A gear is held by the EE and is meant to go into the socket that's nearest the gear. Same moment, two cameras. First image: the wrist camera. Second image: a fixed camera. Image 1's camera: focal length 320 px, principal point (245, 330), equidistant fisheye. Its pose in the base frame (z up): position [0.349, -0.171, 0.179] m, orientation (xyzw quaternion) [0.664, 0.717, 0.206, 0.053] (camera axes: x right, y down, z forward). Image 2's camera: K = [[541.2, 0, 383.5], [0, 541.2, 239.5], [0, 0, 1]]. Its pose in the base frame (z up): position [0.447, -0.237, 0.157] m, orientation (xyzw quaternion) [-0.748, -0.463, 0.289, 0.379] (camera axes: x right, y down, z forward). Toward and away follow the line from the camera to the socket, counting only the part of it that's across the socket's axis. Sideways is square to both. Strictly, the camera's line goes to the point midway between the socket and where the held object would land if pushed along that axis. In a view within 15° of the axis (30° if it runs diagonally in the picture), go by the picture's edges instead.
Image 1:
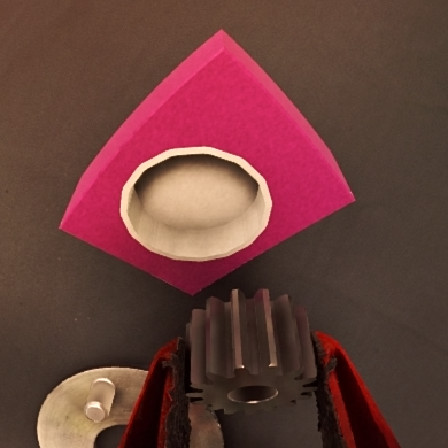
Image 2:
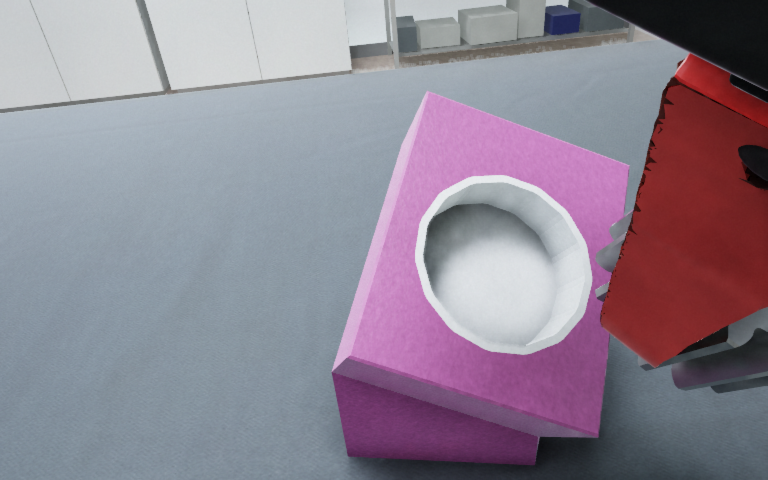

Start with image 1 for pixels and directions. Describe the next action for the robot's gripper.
Tilt the gear's tail end 4° away from the camera, pivoting on its leading end. Move the gear 16 mm left and 28 mm toward the camera. Then guide it straight in.
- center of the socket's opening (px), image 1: (195, 212)
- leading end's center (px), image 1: (247, 326)
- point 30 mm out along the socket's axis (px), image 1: (193, 285)
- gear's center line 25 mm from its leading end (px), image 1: (252, 393)
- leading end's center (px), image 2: (684, 294)
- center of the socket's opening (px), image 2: (506, 259)
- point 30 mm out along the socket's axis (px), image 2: (562, 218)
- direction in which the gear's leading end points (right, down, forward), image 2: [-0.15, 0.37, 0.92]
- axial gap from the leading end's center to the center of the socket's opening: 28 mm
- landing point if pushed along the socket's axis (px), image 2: (608, 319)
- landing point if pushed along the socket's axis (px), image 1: (241, 263)
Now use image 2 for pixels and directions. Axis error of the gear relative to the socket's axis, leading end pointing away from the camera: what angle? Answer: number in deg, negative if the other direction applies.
+1
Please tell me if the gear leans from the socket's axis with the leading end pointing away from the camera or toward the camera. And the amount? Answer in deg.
away, 1°
